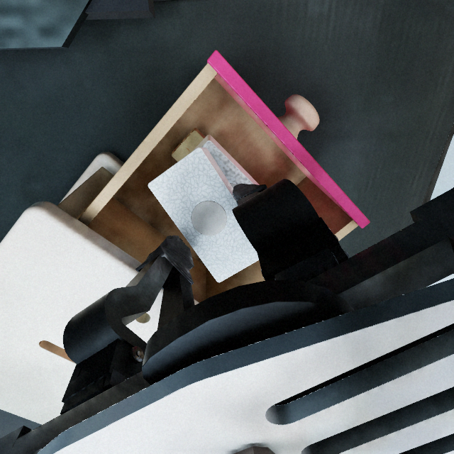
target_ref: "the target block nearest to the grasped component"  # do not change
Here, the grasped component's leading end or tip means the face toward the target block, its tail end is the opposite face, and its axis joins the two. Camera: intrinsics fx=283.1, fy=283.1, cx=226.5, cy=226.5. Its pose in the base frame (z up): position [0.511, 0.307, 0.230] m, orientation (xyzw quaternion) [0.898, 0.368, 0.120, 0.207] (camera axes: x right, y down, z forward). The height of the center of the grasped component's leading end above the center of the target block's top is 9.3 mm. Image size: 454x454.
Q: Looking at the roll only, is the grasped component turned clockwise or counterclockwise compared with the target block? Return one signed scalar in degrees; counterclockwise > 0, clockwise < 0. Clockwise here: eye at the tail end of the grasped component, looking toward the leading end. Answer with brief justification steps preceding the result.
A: Across its leading end, its midline runs from (181, 163) to (244, 256)
Matched to the target block, that would run from (173, 170) to (252, 250)
So it's rolled about 11° clockwise
Answer: -11
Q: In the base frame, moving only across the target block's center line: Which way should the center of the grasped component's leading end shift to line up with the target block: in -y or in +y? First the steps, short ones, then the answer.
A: Move right ≈ 10.4 mm, along [0.63, 0.78, 0.00]
Move away from the camera ≈ -3.7 mm, along [0.78, -0.63, 0.00]
y: 10.4 × 0.78 + -3.7 × -0.63 = 10.4 mm
Answer: +y
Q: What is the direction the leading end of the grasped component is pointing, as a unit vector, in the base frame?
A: [0.25, -0.05, -0.97]
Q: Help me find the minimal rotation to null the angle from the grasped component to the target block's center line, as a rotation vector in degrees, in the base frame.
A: [3, 14, 0]
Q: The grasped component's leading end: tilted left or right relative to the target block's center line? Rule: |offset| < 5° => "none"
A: right
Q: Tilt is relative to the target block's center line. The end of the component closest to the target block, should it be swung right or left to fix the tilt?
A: It should be swung left.
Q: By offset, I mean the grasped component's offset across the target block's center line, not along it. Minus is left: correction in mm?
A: 10.4 mm
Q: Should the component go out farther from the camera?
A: No
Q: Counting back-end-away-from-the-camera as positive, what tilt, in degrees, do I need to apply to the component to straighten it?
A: 13 degrees
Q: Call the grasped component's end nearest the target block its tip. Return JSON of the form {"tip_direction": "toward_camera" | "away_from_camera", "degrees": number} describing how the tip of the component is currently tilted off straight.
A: {"tip_direction": "away_from_camera", "degrees": 13}
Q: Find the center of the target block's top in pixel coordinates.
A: (228, 198)
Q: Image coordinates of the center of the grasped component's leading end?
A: (213, 211)
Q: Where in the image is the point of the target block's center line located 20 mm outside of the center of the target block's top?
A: (231, 211)
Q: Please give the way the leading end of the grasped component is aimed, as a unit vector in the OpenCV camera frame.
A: [0.08, -0.26, 0.96]
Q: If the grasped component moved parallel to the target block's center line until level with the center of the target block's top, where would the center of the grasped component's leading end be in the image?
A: (213, 205)
